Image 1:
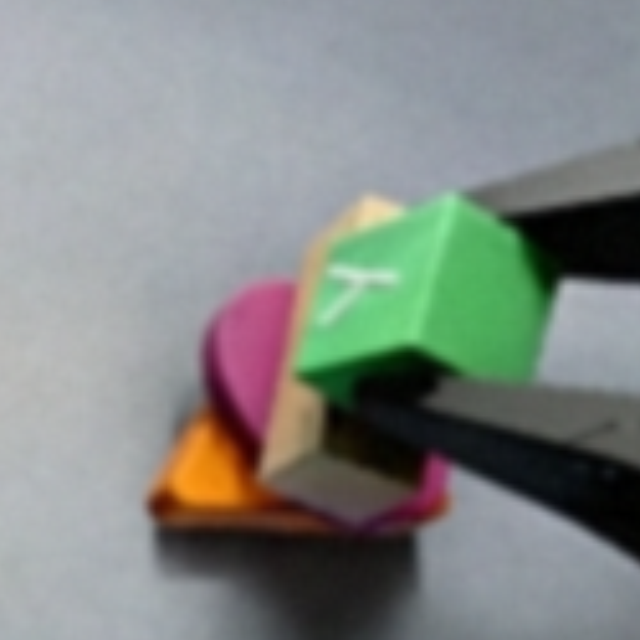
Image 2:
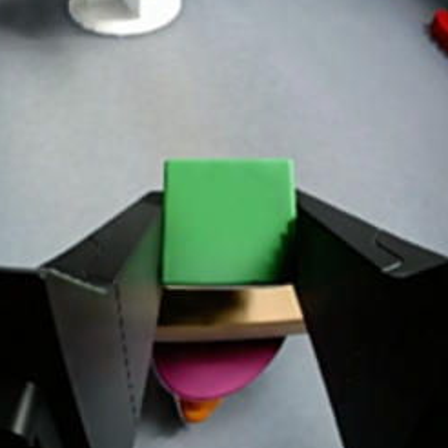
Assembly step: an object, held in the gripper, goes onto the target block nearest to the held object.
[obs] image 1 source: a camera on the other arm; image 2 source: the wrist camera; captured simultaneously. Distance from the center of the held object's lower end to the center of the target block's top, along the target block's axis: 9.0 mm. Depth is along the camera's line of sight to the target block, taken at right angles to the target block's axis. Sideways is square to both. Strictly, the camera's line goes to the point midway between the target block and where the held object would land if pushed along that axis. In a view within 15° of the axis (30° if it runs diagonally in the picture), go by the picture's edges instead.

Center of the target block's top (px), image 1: (396, 340)
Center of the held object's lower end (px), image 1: (363, 340)
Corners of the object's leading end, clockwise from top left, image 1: (329, 238), (436, 302), (396, 439), (287, 378)
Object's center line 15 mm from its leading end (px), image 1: (434, 320)
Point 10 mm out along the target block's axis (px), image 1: (429, 317)
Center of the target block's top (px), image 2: (248, 286)
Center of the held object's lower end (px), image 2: (221, 237)
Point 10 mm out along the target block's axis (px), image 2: (255, 273)
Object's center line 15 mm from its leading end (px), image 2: (225, 228)
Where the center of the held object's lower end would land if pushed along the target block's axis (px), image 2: (217, 251)
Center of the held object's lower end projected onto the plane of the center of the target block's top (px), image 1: (335, 360)

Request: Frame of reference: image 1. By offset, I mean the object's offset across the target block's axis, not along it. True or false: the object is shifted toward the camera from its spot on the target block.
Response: True

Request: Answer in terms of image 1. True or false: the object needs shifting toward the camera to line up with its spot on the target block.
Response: False

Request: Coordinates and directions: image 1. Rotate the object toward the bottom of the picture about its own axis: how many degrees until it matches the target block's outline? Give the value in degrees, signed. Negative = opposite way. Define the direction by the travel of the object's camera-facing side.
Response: +2

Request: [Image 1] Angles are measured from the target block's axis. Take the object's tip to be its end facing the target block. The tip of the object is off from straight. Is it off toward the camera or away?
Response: toward

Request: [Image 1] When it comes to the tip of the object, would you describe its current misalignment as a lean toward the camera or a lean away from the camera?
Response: Toward

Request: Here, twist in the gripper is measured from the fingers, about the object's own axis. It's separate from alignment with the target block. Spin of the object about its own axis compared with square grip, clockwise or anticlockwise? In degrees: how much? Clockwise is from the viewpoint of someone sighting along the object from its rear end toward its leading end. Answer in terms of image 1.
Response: Clockwise, 2°

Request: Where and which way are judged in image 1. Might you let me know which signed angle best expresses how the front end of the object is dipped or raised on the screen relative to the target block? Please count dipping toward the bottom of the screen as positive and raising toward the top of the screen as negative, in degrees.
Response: -16°

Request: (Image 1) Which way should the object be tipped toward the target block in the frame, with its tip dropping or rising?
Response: dropping

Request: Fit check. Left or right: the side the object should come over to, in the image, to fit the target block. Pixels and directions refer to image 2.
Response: Right

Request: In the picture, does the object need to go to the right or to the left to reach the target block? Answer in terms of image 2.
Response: It needs to go to the right.
